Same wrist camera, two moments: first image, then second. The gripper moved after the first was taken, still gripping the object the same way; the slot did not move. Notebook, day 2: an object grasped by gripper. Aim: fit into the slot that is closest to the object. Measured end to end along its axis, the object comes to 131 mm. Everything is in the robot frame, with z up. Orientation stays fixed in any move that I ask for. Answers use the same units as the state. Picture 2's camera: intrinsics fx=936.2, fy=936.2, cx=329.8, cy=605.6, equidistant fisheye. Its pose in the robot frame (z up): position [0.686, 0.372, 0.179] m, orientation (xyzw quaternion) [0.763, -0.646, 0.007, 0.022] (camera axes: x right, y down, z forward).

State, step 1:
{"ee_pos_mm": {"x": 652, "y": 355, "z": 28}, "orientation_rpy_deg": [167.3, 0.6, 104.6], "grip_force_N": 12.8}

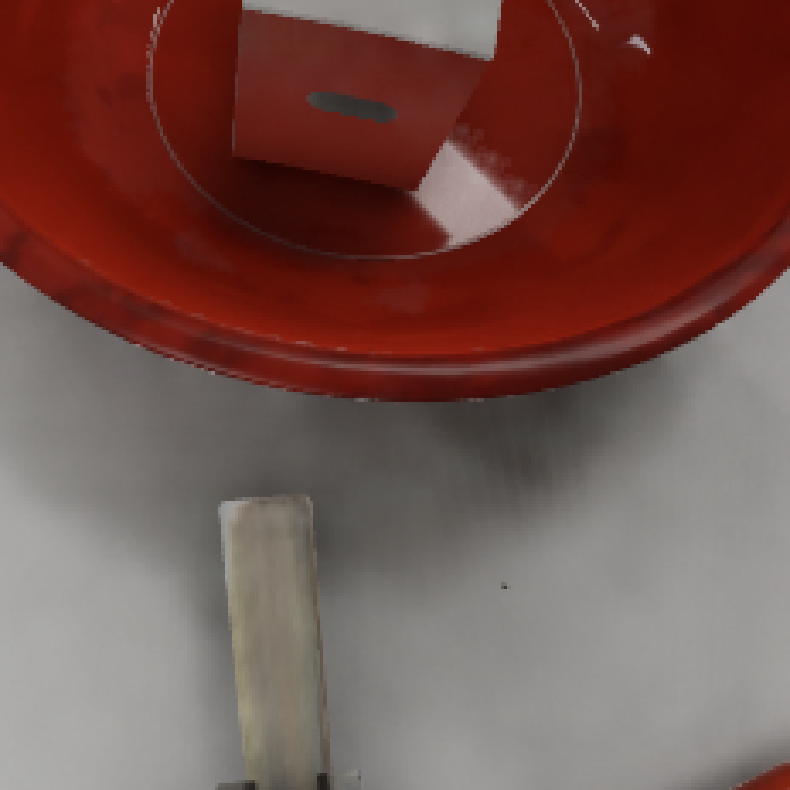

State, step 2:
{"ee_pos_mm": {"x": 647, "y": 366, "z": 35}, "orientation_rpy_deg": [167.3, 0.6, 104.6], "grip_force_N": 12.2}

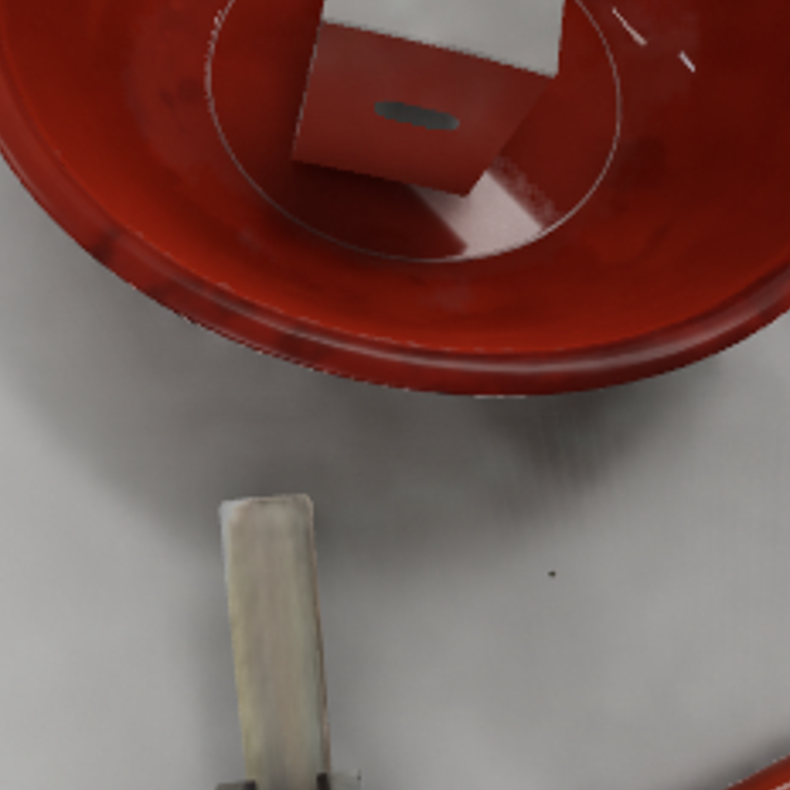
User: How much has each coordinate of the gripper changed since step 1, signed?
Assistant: {"x": -5, "y": 11, "z": 7}
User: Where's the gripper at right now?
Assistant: {"x": 647, "y": 366, "z": 35}
